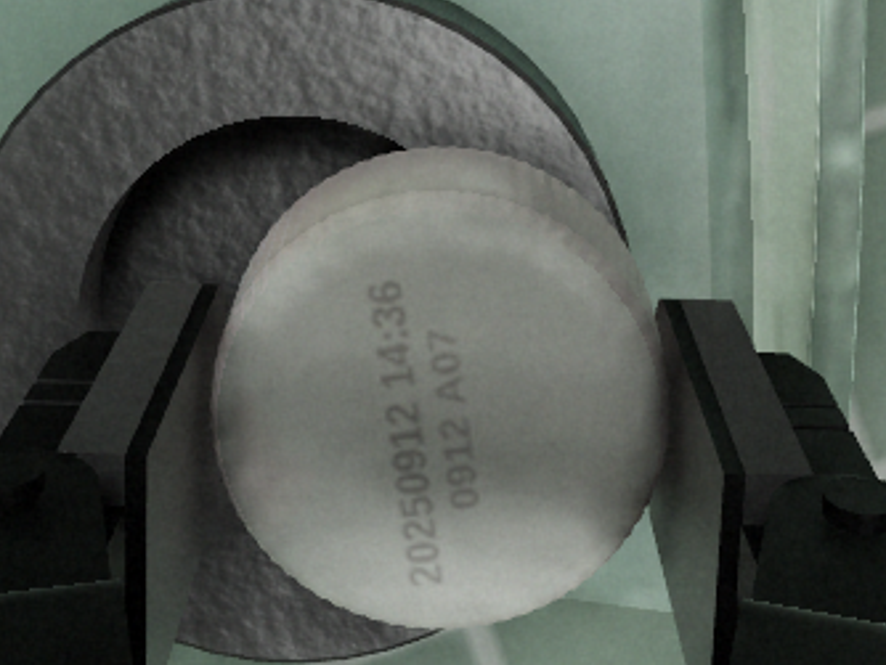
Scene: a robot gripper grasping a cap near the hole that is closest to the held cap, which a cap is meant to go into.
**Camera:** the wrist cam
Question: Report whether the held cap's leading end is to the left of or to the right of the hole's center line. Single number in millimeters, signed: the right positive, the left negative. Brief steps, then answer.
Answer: Leading end at x=443, y=351, hole at x=291, y=329
Gap along the axis ≈ 3.1 mm
Pushed straight in, it lands at x=443, y=341
Its miss has a component of 151.2 px to the right
Scale that way ≈ 10.06 px/mm
Offset = 151.2 / 10.06 = 15.0 mm
Answer: +15.0

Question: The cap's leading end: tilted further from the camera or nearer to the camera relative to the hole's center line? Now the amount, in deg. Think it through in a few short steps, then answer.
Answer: If it were straight, the cap would be seen about 18° from end-on
It's seen about 23° from end-on
Its rear end leans 23 - 18 = 5° further from the camera, so its leading end points nearer to the camera
Answer: nearer, 5°

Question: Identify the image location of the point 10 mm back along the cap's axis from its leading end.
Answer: x=440, y=395

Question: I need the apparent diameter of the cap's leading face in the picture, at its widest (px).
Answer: 427 px

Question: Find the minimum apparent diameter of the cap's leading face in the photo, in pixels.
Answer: 402 px
